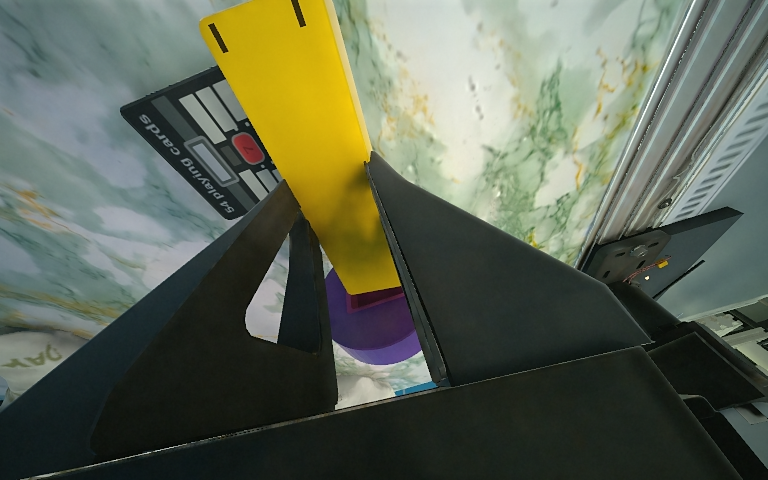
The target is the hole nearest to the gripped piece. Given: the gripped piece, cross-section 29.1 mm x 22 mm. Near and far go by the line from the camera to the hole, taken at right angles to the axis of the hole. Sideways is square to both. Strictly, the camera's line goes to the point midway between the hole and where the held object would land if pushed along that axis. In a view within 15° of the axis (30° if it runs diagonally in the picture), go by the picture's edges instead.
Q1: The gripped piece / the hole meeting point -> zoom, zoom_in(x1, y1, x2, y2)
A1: zoom_in(260, 40, 600, 380)
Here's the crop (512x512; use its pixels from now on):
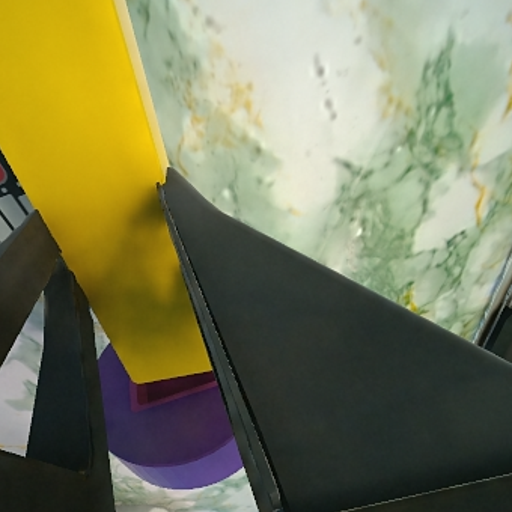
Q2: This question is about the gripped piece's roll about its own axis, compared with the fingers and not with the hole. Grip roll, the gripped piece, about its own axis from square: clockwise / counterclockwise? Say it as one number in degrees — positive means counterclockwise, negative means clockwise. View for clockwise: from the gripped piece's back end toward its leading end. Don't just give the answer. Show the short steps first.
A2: Across its leading end, its midline runs from (136, 361) to (214, 346)
Square in the fingers, that would run from (136, 363) to (213, 343)
So it's rolled about 5° clockwise
Answer: -5
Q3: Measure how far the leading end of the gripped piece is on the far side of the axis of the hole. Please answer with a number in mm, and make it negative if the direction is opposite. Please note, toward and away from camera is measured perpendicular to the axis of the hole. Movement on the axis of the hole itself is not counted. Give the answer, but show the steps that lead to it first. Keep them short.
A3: Leading end at (174, 353), hole at (173, 366)
Gap along the axis ≈ 13.4 mm
Pushed straight in, it lands at (185, 374)
Its miss has a component of 12.9 px to the near side
Scale that way ≈ 2.03 px/mm
Offset = 12.9 / 2.03 = 6.4 mm
Answer: -6.4
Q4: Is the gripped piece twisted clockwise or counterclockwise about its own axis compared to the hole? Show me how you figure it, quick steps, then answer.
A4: Across its leading end, its midline runs from (136, 361) to (214, 346)
Matched to the hole, that would run from (136, 364) to (213, 342)
So it's rolled about 7° clockwise
Answer: Clockwise
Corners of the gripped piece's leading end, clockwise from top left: (138, 338), (211, 324), (217, 371), (134, 386)
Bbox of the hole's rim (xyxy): [134, 331, 219, 406]
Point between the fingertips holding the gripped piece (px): (117, 210)
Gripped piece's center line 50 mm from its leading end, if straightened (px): (113, 240)
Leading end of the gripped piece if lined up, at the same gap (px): (161, 346)
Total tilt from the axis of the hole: 5°
